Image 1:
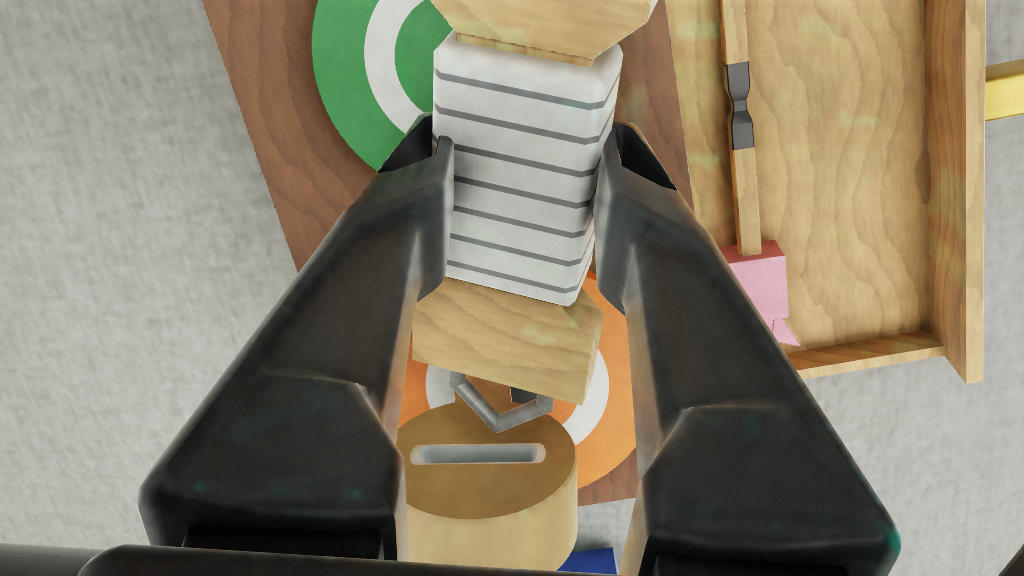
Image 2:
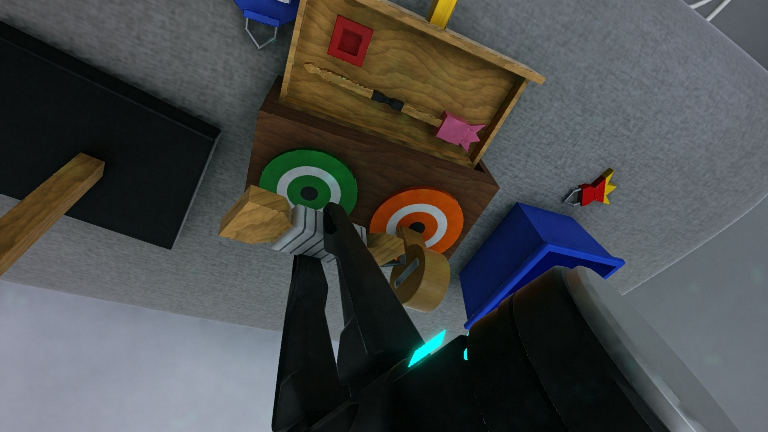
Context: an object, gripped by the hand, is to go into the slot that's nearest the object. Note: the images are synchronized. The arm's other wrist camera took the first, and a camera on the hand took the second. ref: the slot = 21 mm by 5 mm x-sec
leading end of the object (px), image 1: [497, 429]
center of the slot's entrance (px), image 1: [477, 453]
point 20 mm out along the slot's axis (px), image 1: [471, 357]
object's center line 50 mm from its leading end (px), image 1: [517, 198]
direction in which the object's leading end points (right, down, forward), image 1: [-0.07, 0.77, 0.63]
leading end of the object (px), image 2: [405, 263]
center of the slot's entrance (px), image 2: [406, 273]
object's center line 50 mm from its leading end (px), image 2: [330, 240]
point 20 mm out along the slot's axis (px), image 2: [375, 262]
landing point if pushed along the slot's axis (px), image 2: [408, 264]
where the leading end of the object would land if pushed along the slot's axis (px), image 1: [497, 439]

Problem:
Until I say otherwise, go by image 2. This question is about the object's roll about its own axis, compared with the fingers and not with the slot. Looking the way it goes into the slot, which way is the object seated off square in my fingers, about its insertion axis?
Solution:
Clockwise

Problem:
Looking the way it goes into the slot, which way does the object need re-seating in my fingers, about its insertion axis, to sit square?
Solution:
Counterclockwise

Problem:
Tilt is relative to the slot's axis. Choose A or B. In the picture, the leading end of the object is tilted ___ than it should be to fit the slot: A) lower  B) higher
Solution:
B

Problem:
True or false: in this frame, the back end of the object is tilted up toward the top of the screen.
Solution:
False

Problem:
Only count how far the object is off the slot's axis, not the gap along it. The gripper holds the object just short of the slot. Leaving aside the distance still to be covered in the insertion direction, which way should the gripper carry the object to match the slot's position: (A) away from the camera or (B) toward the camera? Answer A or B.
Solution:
B

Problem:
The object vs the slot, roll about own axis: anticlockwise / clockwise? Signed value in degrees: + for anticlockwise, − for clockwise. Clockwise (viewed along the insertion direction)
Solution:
-16

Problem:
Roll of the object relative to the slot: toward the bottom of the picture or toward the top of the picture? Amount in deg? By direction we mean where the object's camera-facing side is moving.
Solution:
down, 16°

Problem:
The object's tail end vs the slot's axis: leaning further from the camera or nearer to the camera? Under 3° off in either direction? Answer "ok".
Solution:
nearer

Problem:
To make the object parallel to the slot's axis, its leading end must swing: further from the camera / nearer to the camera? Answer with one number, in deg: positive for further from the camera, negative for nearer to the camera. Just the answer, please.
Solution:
-13

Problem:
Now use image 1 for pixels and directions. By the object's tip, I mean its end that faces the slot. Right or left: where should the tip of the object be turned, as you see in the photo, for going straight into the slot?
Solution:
right

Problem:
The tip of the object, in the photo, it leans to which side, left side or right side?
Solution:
left
